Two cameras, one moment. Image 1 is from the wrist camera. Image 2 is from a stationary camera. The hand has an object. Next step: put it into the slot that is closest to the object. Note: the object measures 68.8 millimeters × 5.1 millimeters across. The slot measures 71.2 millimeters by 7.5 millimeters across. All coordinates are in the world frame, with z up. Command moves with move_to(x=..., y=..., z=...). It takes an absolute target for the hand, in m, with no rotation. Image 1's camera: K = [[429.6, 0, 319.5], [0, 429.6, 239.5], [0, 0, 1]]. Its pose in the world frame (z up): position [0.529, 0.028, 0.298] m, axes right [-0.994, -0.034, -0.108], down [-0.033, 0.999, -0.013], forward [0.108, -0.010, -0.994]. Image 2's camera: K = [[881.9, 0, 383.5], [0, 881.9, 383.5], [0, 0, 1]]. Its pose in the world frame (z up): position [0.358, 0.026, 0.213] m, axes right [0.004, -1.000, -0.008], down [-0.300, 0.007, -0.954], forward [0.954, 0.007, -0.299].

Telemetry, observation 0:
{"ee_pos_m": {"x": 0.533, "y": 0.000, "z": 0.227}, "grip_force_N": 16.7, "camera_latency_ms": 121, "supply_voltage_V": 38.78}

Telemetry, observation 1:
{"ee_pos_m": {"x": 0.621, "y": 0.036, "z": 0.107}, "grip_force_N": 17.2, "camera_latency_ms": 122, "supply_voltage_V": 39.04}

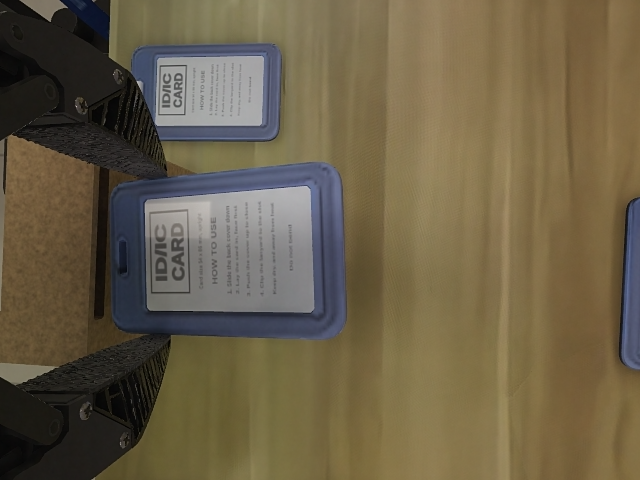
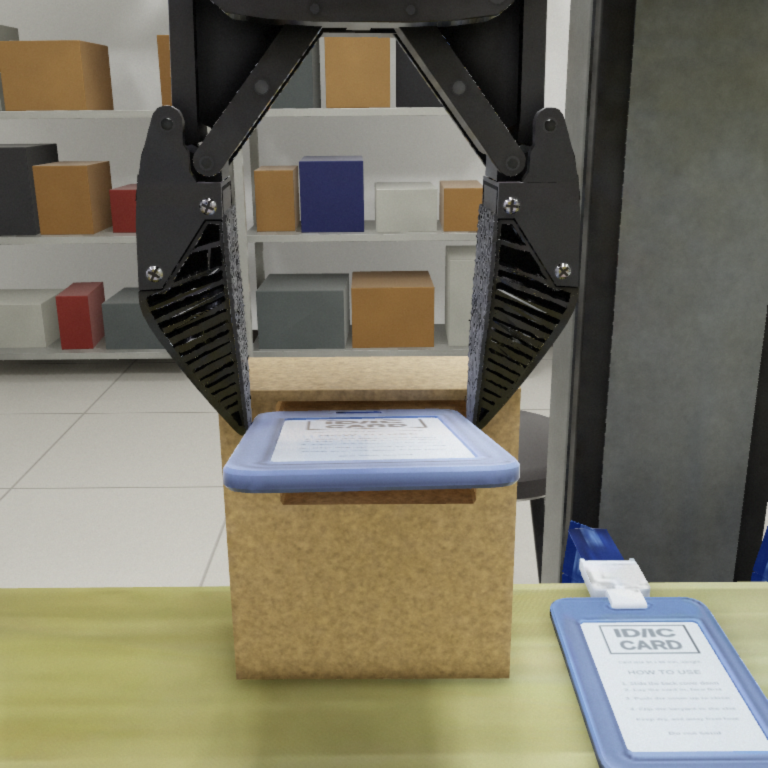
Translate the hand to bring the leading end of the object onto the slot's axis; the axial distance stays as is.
move_to(x=0.621, y=0.029, z=0.107)
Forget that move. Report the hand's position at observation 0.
{"x": 0.533, "y": 0.000, "z": 0.227}
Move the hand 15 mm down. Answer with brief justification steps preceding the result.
Now at {"x": 0.621, "y": 0.036, "z": 0.107}
Move by {"x": 0.000, "y": 0.000, "z": -0.015}
x: 0.621 + 0.000 = 0.621
y: 0.036 + 0.000 = 0.036
z: 0.107 - 0.015 = 0.092
Answer: move_to(x=0.621, y=0.036, z=0.092)
